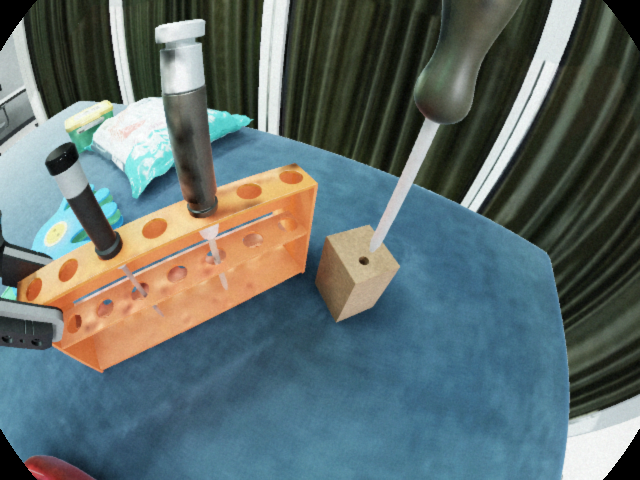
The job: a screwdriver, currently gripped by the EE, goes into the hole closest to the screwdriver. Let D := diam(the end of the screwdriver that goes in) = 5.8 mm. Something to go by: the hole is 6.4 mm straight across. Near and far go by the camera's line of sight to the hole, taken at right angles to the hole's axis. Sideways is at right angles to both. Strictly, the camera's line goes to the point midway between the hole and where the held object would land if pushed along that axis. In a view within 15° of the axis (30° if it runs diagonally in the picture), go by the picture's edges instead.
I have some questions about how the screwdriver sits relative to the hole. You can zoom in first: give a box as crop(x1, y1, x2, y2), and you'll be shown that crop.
crop(330, 180, 430, 280)
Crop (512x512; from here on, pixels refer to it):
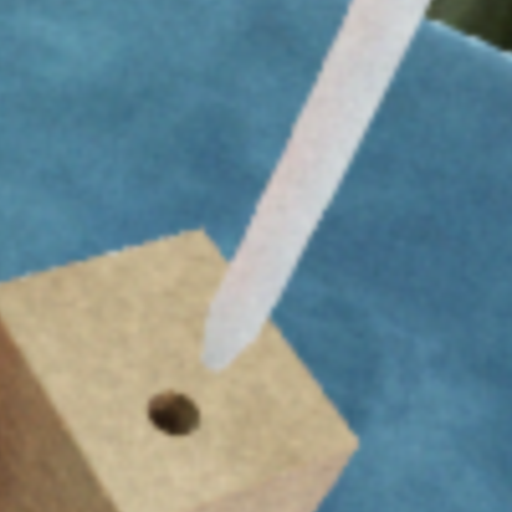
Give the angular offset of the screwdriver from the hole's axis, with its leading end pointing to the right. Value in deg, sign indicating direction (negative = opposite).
-1
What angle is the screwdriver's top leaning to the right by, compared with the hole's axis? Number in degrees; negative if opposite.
+1
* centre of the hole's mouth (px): [173, 413]
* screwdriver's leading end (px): [213, 361]
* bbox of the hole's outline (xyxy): [146, 391, 200, 436]
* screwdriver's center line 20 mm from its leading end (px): [279, 231]
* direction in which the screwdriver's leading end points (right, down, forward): [-0.17, 0.65, 0.74]
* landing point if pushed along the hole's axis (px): [186, 416]
